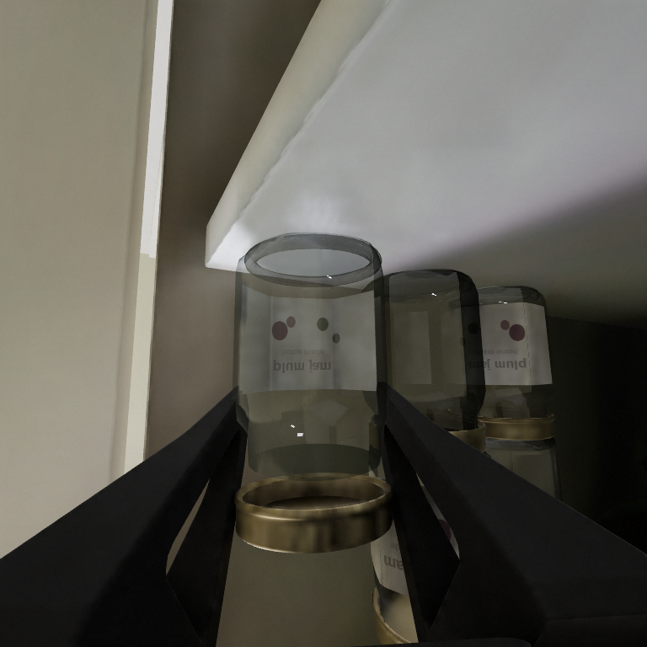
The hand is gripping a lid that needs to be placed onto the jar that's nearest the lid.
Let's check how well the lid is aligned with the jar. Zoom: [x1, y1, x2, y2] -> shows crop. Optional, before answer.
[190, 370, 430, 610]
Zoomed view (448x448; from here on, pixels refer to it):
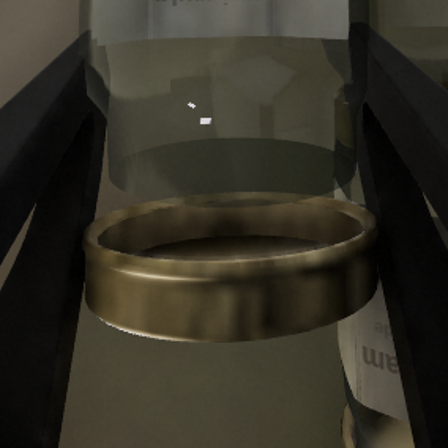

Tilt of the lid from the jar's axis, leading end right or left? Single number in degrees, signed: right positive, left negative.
-1.2

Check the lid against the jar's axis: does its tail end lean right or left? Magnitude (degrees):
1.2 deg right

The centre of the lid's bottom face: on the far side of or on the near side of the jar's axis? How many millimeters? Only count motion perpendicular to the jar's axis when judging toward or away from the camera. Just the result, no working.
0.5 mm to the near side

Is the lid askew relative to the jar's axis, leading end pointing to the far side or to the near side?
Far side

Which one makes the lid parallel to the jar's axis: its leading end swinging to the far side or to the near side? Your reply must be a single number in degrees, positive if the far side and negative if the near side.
-7.2

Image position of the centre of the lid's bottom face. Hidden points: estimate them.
[231, 218]

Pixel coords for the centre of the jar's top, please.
[232, 166]

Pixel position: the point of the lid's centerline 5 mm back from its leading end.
[232, 252]

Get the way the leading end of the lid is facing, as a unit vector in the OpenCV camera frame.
[-0.03, -0.97, 0.26]

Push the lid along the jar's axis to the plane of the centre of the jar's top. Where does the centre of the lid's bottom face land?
[231, 166]

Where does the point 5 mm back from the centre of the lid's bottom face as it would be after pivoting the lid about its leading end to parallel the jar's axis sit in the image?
[231, 250]
